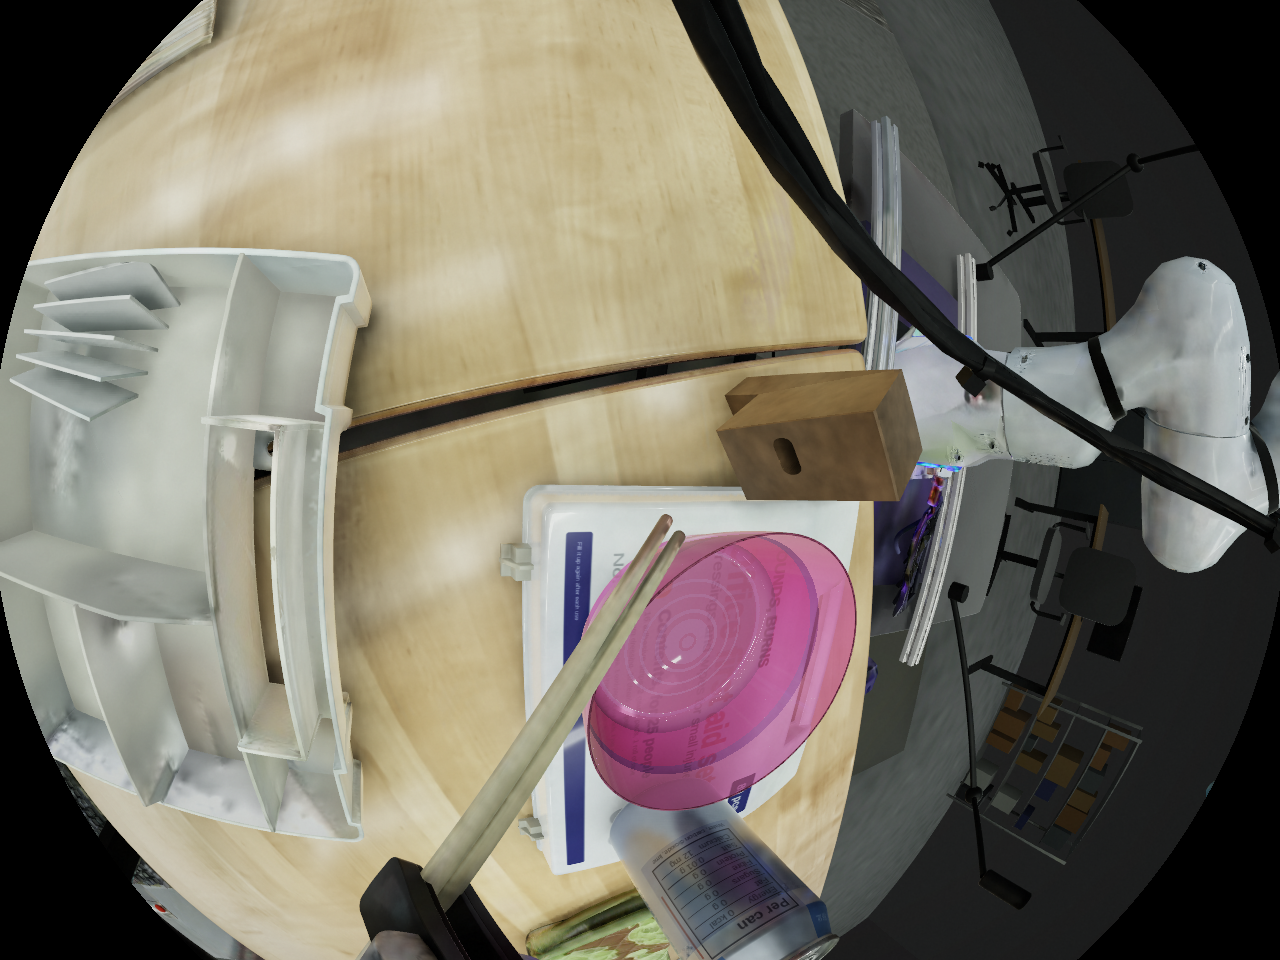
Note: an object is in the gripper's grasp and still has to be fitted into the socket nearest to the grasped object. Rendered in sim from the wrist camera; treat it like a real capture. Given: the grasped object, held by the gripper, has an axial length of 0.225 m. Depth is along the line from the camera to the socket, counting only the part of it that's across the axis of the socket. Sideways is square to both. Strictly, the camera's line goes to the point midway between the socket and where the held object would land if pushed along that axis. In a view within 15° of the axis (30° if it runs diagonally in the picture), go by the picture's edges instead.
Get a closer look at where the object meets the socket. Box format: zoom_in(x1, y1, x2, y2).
zoom_in(500, 320, 800, 620)
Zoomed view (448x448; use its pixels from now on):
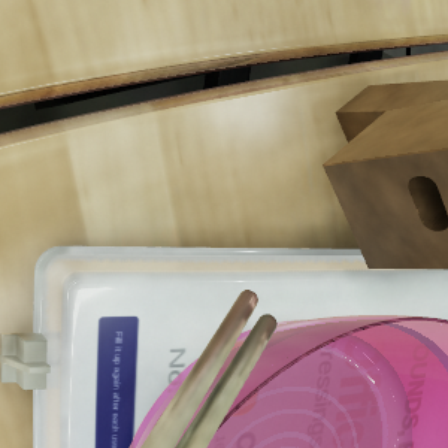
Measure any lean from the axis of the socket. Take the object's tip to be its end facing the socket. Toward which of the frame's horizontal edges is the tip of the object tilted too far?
Toward the top edge
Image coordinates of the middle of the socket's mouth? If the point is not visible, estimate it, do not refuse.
[429, 204]
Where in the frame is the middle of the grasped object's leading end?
[261, 306]
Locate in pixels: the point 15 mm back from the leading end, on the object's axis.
[224, 367]
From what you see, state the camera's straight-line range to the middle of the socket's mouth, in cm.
16.1 cm
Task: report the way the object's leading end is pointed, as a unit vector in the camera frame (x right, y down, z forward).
[0.49, -0.69, 0.54]
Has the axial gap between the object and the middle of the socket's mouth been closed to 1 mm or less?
No
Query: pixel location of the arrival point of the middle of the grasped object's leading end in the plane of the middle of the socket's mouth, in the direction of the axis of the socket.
[399, 173]
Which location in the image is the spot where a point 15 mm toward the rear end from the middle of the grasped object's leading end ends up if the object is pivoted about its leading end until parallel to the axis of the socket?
[208, 355]
